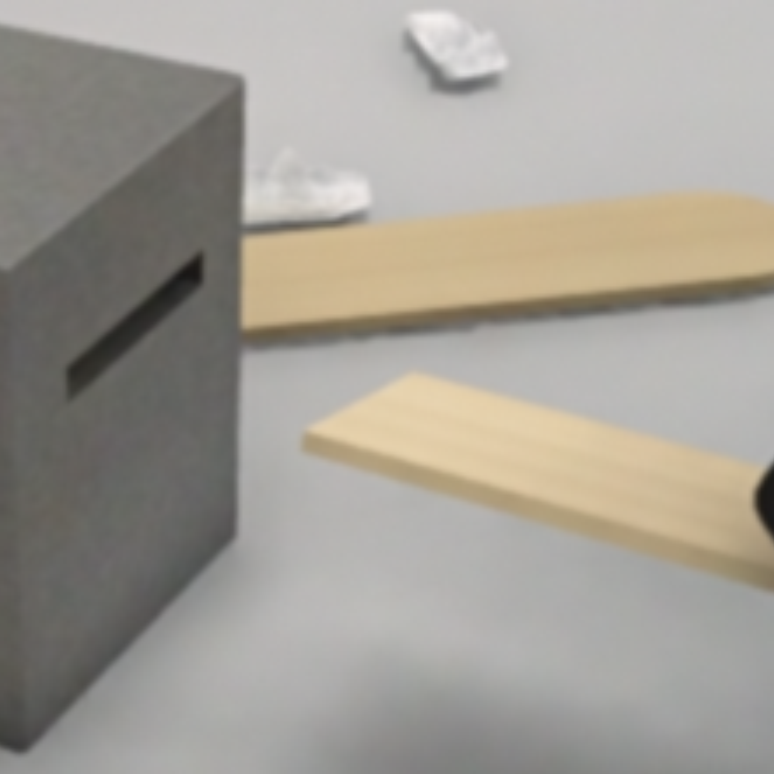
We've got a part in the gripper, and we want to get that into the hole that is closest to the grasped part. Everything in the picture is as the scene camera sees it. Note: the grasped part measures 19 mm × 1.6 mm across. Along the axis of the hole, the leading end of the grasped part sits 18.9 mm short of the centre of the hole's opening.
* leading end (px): [359, 410]
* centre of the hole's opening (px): [137, 324]
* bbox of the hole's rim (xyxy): [66, 248, 203, 404]
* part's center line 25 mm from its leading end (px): [701, 507]
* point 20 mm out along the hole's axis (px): [377, 391]
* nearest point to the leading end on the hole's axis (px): [363, 387]
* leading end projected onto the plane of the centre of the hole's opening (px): [133, 346]
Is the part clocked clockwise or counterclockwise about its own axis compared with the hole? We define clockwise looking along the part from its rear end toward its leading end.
clockwise
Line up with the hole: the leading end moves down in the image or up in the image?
up
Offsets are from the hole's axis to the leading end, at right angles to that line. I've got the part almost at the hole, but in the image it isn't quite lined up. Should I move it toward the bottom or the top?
top
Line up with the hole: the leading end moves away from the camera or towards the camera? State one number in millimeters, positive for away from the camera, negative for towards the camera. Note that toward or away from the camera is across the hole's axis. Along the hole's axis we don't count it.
-0.5
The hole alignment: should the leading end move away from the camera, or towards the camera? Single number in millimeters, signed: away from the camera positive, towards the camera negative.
-0.5
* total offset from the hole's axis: 1.7 mm
